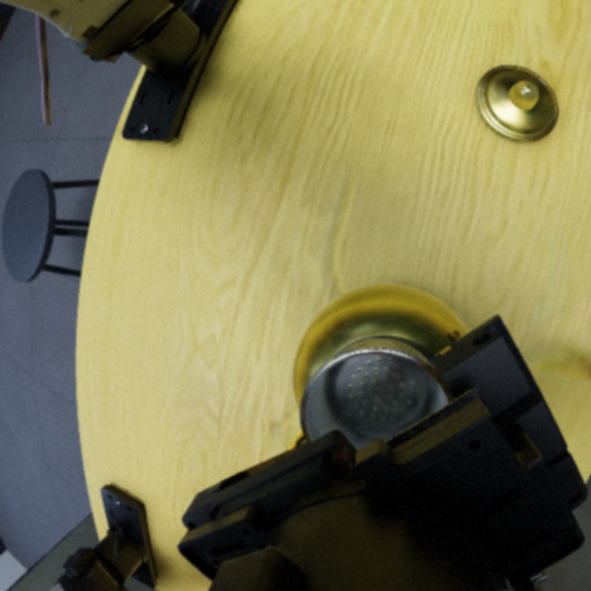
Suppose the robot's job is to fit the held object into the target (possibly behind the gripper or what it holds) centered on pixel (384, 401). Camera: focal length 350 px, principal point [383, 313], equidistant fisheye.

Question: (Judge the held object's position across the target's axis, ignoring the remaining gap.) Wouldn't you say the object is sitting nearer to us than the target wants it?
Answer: Yes
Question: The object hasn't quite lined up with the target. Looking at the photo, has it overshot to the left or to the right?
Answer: It has overshot to the left.
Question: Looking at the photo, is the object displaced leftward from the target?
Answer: Yes
